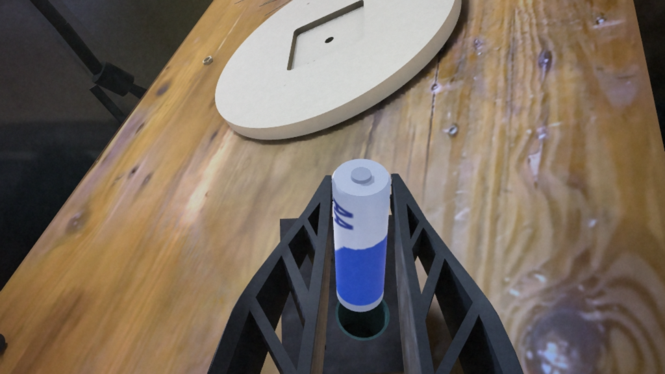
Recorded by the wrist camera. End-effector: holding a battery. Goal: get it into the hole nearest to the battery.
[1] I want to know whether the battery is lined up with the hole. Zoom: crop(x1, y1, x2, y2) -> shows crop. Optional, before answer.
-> crop(210, 130, 430, 350)
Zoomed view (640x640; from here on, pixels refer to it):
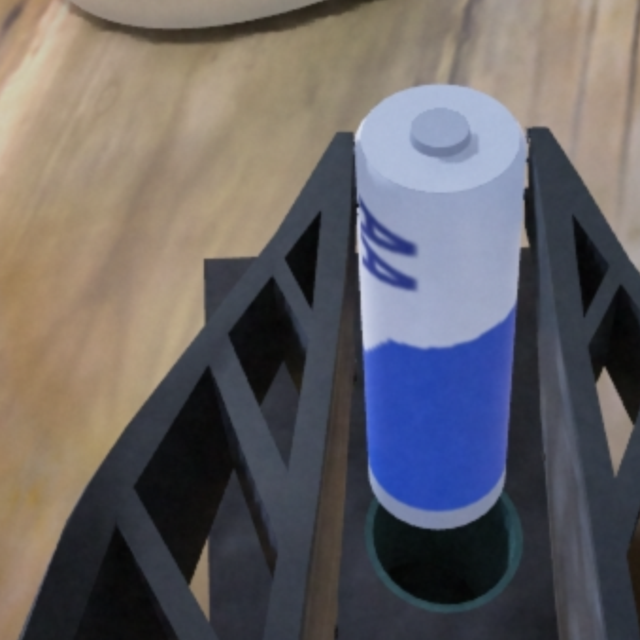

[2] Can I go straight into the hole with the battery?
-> Not yet. Tilt the battery's rear end 7° right and 9° toward the camera, pivoting on its leading end. Shift the battery 2.2 mm right and 1.1 mm toward the camera. Then push it straight in.
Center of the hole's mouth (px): [443, 534]
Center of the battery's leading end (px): [436, 475]
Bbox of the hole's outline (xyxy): [373, 468, 514, 604]
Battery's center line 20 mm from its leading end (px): [438, 356]
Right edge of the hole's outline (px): [513, 552]
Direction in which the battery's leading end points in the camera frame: [0.03, 0.72, 0.69]
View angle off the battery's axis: 34°
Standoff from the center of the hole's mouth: 12.2 mm
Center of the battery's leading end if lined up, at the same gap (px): [455, 490]
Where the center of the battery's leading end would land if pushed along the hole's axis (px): [426, 519]
